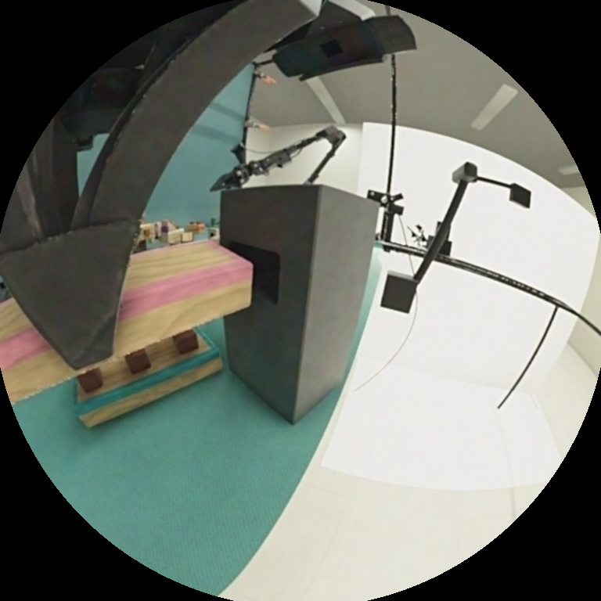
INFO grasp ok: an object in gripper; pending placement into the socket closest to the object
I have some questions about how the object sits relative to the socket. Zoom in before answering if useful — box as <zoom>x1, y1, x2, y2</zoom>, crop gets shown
<zoom>90, 160, 340, 410</zoom>
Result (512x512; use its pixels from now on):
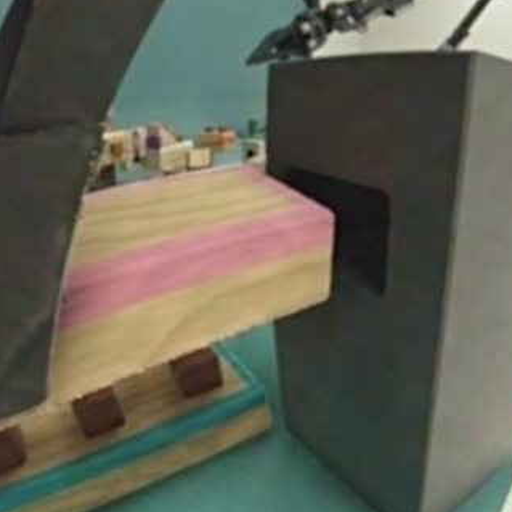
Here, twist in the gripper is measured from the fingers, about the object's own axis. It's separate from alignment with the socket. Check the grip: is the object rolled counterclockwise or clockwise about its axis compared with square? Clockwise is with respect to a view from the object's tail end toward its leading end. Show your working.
Across its leading end, its midline runs from (282, 262) to (284, 182)
Square in the fingers, that would run from (285, 264) to (281, 180)
So it's rolled about 7° clockwise
=> clockwise
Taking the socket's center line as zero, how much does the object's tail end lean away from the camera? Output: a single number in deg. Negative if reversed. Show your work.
If it were straight, the object would be seen about 62° from end-on
It's seen about 62° from end-on
Its tail end leans 62 - 62 = 0°
=> 0
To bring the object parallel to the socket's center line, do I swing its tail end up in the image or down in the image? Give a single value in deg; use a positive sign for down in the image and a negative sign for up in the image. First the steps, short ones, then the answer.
Leading end at (282, 223)
30 mm back along its center line: (120, 268)
If it were straight, that would be at (119, 262)
The difference has a component of 6.0 px down in the image
At about 6.65 px/mm, that's 6.0 / 6.65 = 0.9 mm
Its tail end leans asin(0.9 / 30) = 2° that way, so its leading end points up in the image
=> -2
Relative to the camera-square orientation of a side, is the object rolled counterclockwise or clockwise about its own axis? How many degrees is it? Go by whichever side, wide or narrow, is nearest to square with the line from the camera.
clockwise, 27°
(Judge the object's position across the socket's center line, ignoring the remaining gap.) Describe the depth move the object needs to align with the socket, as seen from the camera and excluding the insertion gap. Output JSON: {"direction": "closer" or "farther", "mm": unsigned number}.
{"direction": "closer", "mm": 1.6}
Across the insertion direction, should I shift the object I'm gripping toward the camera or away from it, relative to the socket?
I should shift it toward the camera.
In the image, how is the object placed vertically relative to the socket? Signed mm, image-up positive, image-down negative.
+1.6 mm
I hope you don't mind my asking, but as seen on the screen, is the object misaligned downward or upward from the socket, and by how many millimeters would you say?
Upward, 1.6 mm
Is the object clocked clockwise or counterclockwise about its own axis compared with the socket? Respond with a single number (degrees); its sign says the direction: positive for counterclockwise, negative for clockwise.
-7
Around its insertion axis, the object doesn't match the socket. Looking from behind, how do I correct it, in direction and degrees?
Counter-clockwise by 7°
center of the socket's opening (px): (326, 223)
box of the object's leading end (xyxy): [245, 161, 338, 300]
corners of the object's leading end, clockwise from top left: (245, 161), (338, 211), (332, 300), (245, 232)
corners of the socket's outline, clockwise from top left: (281, 163), (391, 192), (385, 299), (282, 244)
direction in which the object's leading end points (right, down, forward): [0.65, -0.29, 0.70]
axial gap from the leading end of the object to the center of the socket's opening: 8.3 mm
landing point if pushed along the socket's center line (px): (320, 216)
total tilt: 2°
